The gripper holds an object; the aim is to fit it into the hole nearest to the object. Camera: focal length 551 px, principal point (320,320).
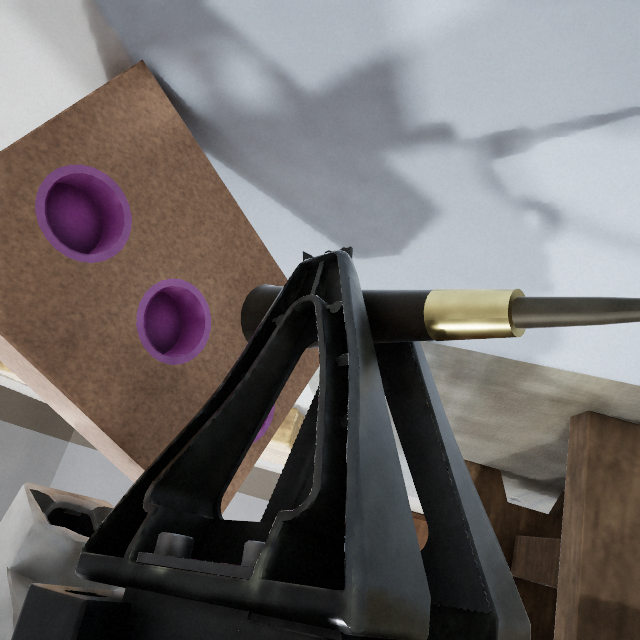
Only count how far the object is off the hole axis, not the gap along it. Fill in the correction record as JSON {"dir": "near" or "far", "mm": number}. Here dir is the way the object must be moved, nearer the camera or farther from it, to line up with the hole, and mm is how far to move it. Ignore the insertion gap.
{"dir": "far", "mm": 4}
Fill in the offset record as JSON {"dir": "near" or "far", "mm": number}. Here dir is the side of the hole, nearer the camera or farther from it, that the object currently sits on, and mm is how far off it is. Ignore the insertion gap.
{"dir": "near", "mm": 4}
